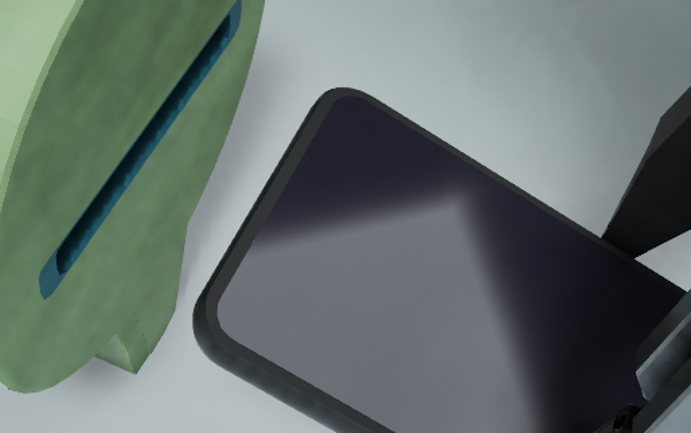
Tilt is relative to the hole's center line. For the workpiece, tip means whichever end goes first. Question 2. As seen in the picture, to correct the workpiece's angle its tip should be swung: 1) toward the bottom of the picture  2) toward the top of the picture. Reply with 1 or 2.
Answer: 1
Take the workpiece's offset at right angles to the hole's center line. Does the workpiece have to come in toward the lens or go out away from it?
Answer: out
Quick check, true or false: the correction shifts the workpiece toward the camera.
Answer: False
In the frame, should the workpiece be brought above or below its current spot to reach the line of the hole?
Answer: Above
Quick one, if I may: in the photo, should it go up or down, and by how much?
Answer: Up, 2.5 mm
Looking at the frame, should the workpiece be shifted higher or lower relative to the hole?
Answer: Higher
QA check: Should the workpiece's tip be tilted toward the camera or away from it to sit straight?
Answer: The tip should be tilted 12° away from the camera.
